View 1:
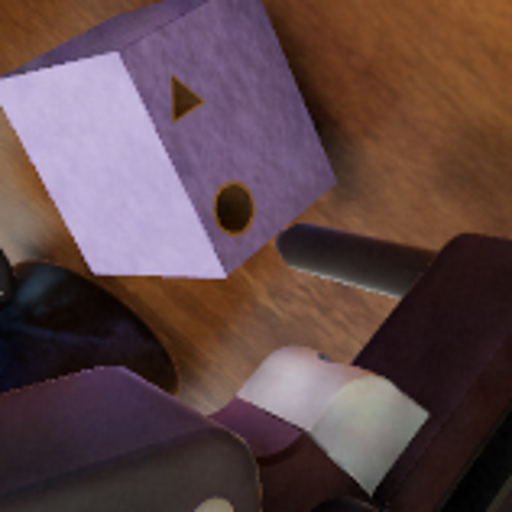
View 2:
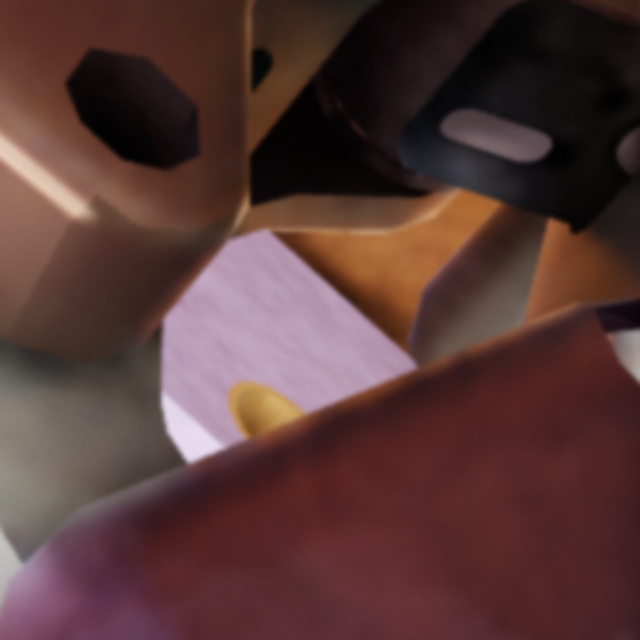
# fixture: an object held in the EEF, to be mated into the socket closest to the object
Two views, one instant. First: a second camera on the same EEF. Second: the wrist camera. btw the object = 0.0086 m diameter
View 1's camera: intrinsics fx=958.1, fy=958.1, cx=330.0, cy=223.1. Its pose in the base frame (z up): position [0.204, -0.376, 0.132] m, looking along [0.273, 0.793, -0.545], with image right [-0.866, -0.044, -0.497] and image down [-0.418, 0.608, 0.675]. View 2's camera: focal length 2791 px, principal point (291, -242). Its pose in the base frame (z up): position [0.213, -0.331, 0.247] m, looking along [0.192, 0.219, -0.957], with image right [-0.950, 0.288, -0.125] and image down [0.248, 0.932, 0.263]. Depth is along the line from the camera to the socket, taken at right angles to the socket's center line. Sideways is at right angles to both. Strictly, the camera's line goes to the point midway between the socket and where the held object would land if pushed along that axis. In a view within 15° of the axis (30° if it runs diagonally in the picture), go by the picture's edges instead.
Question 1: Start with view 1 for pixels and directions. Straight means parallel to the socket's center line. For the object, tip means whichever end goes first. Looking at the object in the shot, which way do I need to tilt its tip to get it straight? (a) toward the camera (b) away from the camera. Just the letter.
a
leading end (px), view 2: (434, 356)
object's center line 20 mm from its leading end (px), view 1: (348, 258)
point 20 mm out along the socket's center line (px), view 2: (426, 268)
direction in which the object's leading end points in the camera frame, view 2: [-0.51, 0.69, 0.52]
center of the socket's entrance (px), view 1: (234, 208)
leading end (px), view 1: (287, 243)
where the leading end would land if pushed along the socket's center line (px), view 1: (228, 243)
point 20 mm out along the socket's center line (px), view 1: (305, 205)
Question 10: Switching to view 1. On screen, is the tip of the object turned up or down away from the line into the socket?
up
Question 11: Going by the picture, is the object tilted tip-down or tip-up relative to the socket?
tip-up
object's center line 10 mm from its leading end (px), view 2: (502, 282)
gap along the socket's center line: 1.69 cm
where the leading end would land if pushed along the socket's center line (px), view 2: (309, 495)
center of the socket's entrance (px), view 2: (281, 432)
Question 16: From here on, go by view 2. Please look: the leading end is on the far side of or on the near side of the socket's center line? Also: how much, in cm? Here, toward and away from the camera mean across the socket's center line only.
0.48 cm to the near side
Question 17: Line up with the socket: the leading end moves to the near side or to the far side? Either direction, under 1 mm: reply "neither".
far side
